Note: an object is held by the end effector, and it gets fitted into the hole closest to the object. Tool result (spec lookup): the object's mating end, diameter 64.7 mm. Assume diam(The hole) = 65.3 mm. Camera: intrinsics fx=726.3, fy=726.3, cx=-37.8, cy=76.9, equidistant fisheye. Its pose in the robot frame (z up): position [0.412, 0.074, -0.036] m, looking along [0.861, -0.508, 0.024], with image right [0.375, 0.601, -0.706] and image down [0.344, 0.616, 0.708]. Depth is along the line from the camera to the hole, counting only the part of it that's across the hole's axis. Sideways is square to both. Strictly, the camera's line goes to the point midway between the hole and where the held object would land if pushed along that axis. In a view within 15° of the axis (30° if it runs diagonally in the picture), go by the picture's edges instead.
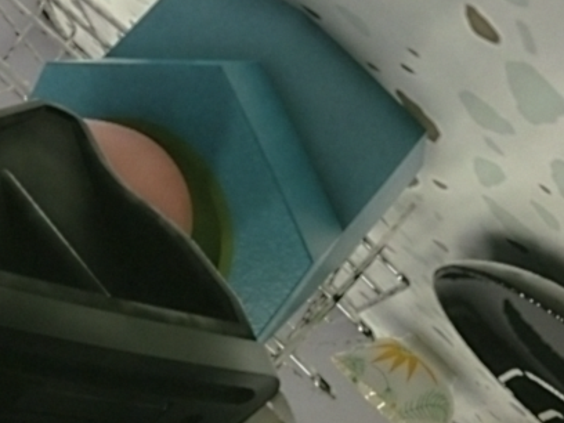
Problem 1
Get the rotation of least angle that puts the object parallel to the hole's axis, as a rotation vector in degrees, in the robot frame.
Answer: [2, -1, 3]

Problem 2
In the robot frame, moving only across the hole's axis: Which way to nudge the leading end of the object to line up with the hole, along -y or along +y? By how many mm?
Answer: +y, 6.2 mm

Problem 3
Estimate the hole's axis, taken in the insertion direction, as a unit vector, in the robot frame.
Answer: [0.87, 0.00, -0.49]

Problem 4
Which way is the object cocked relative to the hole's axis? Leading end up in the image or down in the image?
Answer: up

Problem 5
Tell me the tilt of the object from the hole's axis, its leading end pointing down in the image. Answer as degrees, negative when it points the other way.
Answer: -4

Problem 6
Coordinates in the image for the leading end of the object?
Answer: x=115, y=209

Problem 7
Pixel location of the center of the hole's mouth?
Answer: x=123, y=234

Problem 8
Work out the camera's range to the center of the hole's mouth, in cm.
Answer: 22.8 cm

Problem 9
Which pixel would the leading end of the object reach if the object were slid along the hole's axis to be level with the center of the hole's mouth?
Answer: x=121, y=207

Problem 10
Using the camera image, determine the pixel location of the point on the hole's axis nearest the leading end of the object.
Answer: x=118, y=236
